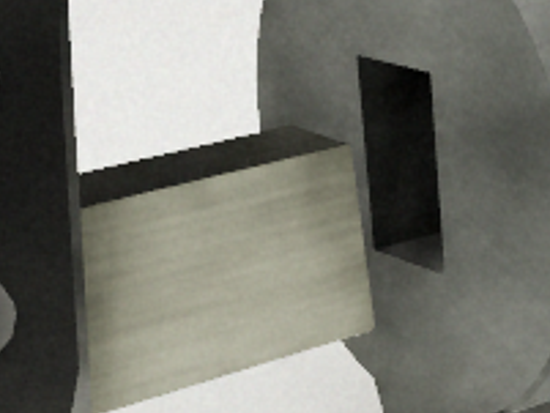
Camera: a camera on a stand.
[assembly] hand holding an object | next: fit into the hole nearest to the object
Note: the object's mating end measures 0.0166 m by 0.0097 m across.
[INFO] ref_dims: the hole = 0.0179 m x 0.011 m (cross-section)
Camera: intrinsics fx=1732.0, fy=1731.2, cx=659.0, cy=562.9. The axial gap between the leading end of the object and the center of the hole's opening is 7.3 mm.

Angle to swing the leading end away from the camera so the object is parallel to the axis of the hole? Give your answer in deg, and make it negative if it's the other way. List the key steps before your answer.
If it were straight, the object would be seen about 59° from end-on
It's seen about 63° from end-on
Its tail end leans 63 - 59 = 4° away from the camera, so its leading end points toward the camera
Answer: 4
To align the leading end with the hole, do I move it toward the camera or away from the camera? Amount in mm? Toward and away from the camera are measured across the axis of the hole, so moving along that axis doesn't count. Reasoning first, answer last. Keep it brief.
Leading end at [336, 226], hole at [400, 165]
Gap along the axis ≈ 7.3 mm
Pushed straight in, it lands at [403, 210]
Its miss has a component of 8.2 px away from the camera
Scale that way ≈ 6.14 px/mm
Offset = 8.2 / 6.14 = 1.3 mm
Answer: toward, 1.3 mm
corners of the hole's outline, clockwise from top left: [356, 54], [430, 72], [444, 275], [373, 249]
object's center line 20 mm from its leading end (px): [123, 284]
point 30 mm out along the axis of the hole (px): [89, 235]
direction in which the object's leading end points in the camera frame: [0.77, -0.34, 0.54]
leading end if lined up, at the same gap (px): [332, 180]
